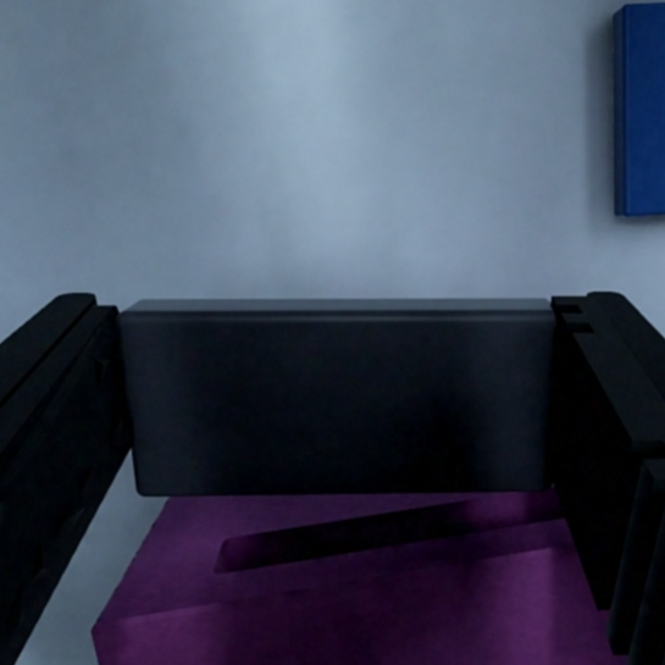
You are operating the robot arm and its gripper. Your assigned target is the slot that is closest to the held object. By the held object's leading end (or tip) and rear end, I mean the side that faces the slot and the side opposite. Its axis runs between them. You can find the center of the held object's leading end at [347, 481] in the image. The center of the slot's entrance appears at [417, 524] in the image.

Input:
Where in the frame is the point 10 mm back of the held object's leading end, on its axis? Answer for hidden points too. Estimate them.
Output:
[346, 394]
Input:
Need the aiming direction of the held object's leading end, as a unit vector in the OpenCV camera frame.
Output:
[-0.01, 0.96, 0.29]
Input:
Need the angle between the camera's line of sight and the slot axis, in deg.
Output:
64
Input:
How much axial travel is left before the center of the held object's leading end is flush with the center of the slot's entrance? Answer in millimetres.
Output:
6.9 mm
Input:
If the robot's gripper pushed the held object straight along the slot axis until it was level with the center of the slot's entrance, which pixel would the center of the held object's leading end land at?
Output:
[356, 541]
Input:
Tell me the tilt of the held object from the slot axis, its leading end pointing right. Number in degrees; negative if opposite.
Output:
-7
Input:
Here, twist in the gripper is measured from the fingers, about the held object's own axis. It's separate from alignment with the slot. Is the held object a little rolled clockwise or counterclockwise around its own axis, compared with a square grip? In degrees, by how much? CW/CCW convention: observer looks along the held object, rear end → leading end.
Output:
0 deg
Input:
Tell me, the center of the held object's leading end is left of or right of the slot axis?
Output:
Left
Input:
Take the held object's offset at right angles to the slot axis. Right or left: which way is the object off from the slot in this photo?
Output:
It's off to the left.
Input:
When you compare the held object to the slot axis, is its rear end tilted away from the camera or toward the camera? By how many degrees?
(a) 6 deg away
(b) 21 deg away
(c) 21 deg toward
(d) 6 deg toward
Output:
d
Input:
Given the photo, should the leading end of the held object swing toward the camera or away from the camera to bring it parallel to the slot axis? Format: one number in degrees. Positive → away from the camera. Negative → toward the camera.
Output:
-6
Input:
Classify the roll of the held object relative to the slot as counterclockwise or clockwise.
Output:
Clockwise
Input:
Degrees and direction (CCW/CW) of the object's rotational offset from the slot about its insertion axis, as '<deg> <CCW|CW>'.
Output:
4 CW
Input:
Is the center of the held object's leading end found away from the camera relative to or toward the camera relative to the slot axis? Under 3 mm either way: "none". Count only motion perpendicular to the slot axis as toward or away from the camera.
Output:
none
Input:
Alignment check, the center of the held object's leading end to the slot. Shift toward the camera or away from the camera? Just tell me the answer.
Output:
Away
